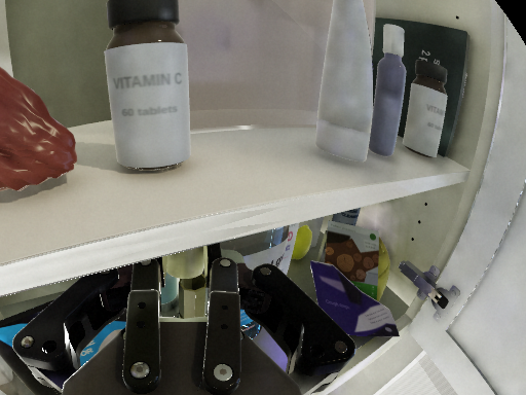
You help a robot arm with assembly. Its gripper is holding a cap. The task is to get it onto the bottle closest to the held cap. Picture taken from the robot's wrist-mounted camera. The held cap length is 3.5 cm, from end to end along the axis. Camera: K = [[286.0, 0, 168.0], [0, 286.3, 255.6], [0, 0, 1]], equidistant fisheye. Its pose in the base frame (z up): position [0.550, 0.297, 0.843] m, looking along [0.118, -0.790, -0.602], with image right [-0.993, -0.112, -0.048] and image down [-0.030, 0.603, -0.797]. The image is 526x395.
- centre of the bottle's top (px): [193, 281]
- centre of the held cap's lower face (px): [184, 270]
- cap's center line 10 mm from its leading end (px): [185, 256]
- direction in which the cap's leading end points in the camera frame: [0.01, 0.90, 0.43]
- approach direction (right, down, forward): [0.05, 0.80, 0.60]
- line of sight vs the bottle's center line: 48 deg

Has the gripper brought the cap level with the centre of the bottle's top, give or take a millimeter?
no
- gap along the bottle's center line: 11.7 mm
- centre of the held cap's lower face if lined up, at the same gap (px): [193, 268]
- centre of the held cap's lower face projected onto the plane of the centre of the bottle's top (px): [185, 283]

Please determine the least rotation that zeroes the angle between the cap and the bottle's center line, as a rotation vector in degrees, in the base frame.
[-12, 1, 0]

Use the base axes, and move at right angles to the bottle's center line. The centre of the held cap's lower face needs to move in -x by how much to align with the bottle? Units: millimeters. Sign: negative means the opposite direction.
5.6

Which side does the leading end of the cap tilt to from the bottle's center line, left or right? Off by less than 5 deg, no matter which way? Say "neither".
neither

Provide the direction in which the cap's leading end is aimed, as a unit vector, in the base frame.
[0.01, 0.20, -0.98]

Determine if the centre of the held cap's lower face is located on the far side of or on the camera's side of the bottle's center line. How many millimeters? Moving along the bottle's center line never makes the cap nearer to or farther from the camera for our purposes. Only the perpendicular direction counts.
camera's side, 1.9 mm

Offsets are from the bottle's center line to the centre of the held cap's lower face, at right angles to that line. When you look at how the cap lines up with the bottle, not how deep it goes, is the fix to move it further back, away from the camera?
Yes

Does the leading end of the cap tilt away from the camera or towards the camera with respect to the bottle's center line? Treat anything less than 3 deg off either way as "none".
towards

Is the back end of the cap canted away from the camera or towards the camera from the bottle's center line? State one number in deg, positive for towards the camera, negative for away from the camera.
-12

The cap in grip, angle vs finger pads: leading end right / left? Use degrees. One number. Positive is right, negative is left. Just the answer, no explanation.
-1
